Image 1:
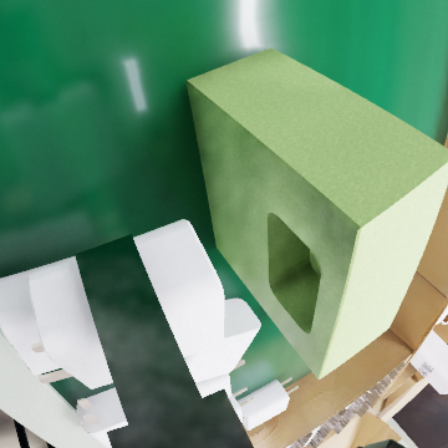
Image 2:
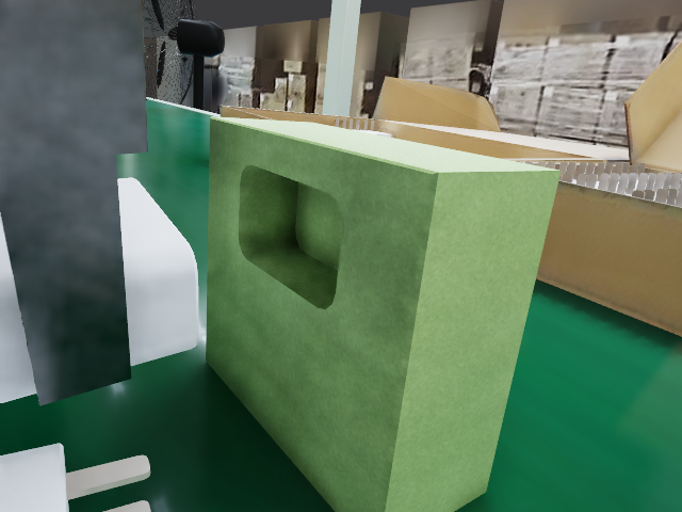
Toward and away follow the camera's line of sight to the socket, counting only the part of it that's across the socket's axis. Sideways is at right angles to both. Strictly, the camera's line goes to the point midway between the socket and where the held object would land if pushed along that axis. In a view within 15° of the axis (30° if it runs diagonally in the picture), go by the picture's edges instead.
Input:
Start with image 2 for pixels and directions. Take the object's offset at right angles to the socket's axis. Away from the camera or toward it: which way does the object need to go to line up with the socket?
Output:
toward

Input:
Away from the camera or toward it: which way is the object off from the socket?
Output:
away

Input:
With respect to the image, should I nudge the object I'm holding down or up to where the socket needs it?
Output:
up

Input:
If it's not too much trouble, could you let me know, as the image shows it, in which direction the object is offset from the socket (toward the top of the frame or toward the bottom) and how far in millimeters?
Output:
Toward the bottom of the frame, 3.5 mm

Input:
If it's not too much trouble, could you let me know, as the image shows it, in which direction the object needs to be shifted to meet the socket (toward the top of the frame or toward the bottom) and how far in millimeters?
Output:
Toward the top of the frame, 3.5 mm

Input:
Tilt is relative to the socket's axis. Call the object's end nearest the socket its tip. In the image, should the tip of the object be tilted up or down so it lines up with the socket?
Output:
down

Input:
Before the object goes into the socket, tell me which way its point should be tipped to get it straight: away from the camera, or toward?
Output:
Away
